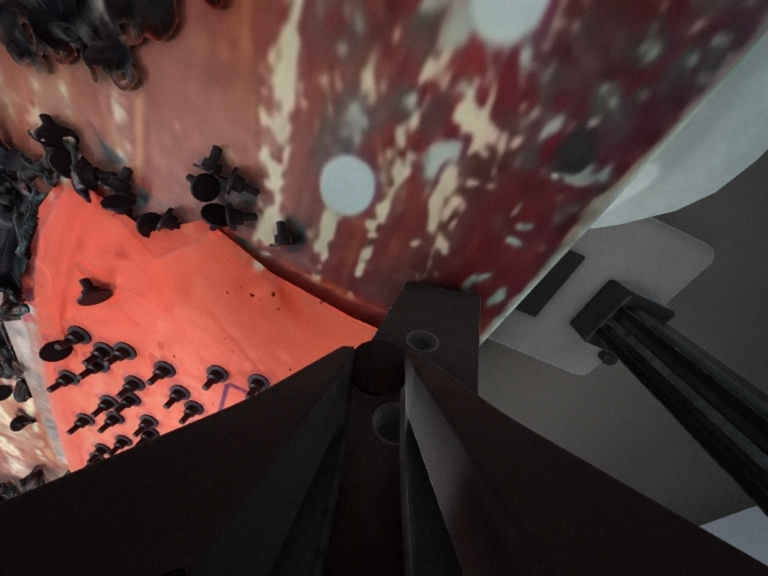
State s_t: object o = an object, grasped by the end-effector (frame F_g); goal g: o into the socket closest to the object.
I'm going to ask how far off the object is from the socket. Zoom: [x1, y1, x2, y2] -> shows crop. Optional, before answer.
[310, 330, 460, 480]
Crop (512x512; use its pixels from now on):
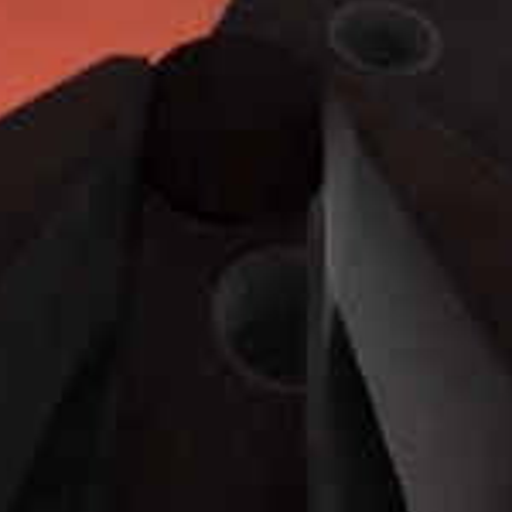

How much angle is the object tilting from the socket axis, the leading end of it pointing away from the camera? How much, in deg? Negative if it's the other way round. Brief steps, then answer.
Leading end at [226, 217]
10 mm back along its center line: [233, 141]
If it were straight, that would be at [234, 117]
The difference has a component of 21.6 px nearer to the camera
At about 10.58 px/mm, that's 21.6 / 10.58 = 2.0 mm
Its rear end leans asin(2.0 / 10) = 12° that way, so its leading end points further from the camera
=> 12

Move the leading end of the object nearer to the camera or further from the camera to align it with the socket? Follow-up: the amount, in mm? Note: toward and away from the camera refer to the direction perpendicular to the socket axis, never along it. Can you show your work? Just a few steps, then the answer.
Leading end at [226, 217], socket at [291, 313]
Gap along the axis ≈ 8.3 mm
Pushed straight in, it lands at [220, 290]
Its miss has a component of 13.8 px further from the camera
Scale that way ≈ 11.35 px/mm
Offset = 13.8 / 11.35 = 1.2 mm
=> Nearer, 1.2 mm

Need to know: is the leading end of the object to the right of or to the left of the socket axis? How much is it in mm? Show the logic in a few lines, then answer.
Leading end at [226, 217], socket at [291, 313]
Gap along the axis ≈ 8.3 mm
Pushed straight in, it lands at [220, 290]
Its miss has a component of 73.3 px to the left
Scale that way ≈ 12.75 px/mm
Offset = 73.3 / 12.75 = 5.7 mm
=> Left, 5.7 mm
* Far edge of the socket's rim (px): [295, 252]
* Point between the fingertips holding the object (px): [232, 142]
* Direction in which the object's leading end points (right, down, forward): [-0.07, 0.77, 0.64]
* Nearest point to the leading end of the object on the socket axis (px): [301, 240]
